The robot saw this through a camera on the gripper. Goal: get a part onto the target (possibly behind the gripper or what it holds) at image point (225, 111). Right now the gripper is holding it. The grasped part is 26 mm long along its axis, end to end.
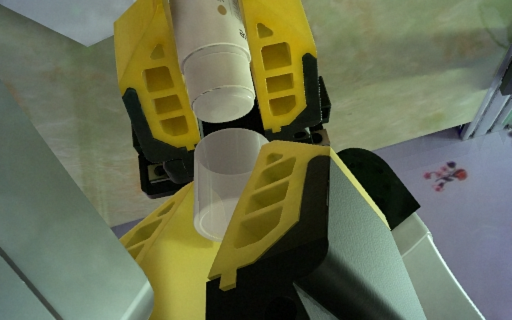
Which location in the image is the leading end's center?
[233, 153]

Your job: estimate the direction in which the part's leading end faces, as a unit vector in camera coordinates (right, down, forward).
[-0.08, -0.79, 0.61]

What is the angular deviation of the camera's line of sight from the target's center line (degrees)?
64

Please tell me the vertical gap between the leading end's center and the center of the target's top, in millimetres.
15.2

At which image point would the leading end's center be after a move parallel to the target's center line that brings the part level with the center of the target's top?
[224, 112]

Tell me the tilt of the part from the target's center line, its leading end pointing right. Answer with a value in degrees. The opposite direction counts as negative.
6

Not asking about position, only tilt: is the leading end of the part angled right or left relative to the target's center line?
right

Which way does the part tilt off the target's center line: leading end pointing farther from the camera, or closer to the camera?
farther

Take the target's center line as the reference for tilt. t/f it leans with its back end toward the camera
true

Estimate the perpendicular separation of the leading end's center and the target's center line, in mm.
0.4
